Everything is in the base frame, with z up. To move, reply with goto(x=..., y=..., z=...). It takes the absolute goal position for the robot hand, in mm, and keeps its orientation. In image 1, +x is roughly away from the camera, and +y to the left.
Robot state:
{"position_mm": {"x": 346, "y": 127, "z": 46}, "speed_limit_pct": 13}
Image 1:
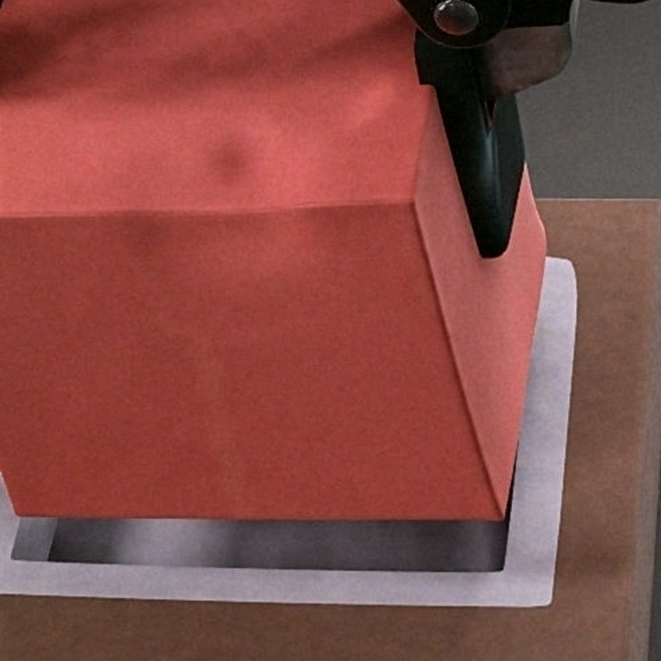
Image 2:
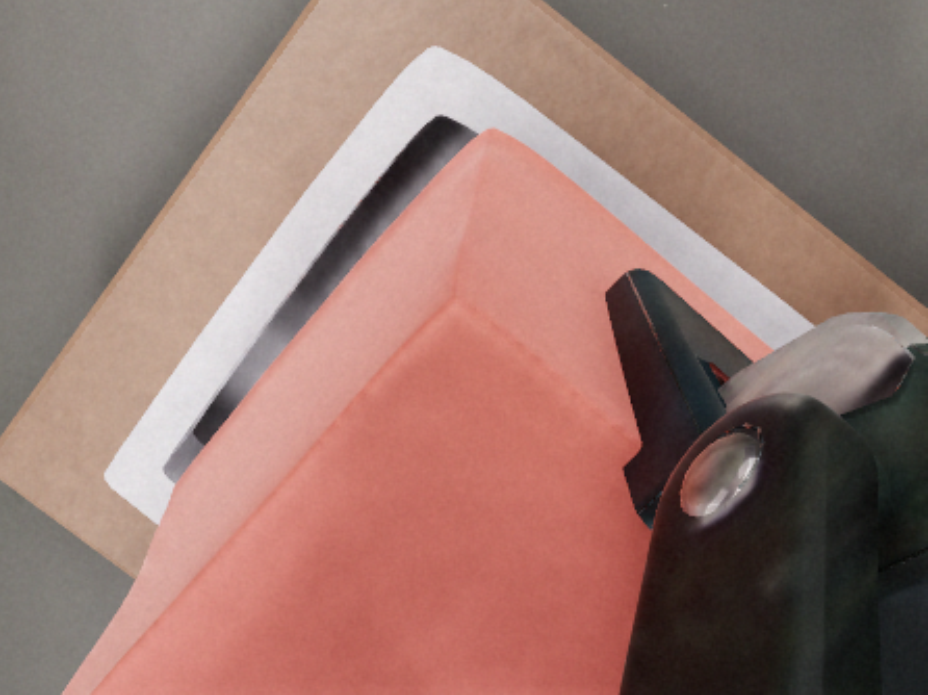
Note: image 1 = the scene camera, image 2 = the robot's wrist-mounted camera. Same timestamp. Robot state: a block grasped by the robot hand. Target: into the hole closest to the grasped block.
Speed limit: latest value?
13%
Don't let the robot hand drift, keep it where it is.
goto(x=346, y=127, z=46)
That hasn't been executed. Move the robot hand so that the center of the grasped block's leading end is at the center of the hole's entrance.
goto(x=350, y=130, z=34)
